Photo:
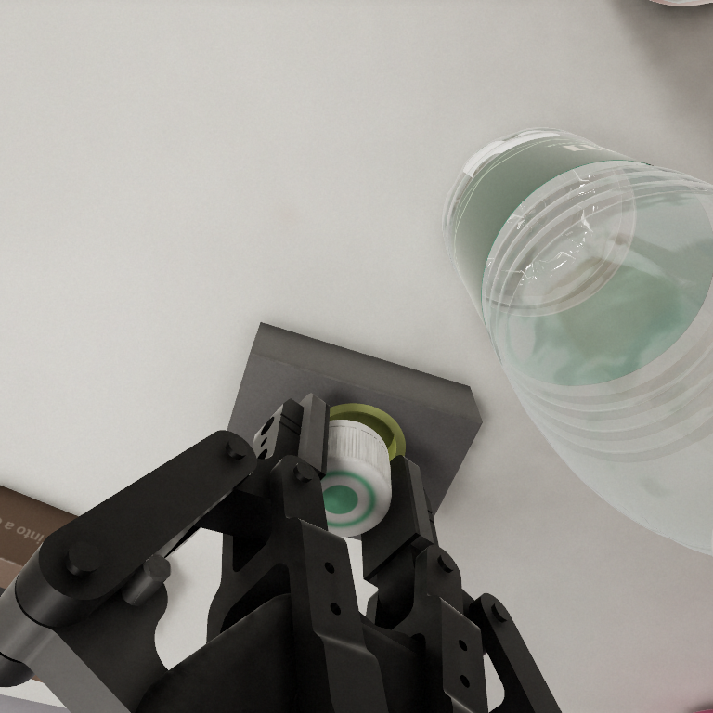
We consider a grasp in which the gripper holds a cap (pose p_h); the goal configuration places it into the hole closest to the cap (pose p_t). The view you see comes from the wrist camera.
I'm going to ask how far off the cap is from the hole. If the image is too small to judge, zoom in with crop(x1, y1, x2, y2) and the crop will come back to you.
crop(190, 290, 470, 570)
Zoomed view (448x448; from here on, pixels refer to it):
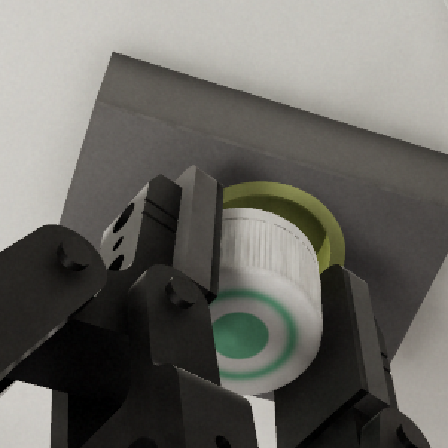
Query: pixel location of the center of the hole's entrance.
(260, 254)
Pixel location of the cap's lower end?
(242, 270)
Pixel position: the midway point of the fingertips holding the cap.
(248, 272)
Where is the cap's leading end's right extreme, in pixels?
(318, 271)
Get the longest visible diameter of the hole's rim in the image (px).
140 px
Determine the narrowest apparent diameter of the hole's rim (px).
115 px
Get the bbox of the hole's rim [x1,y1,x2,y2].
[190, 194, 330, 310]
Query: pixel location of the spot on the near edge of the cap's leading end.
(242, 206)
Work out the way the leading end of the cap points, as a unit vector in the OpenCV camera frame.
[0.00, -0.45, 0.89]
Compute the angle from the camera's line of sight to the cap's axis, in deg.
36°
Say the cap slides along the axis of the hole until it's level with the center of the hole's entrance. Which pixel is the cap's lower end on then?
(244, 194)
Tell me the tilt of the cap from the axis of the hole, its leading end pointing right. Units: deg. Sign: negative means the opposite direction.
1
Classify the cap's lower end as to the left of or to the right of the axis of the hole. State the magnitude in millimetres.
Left, 3.9 mm
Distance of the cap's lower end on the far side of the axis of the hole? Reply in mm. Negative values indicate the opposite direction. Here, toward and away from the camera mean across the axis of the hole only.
-16.1
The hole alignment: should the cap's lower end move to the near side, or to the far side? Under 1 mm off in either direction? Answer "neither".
Far side
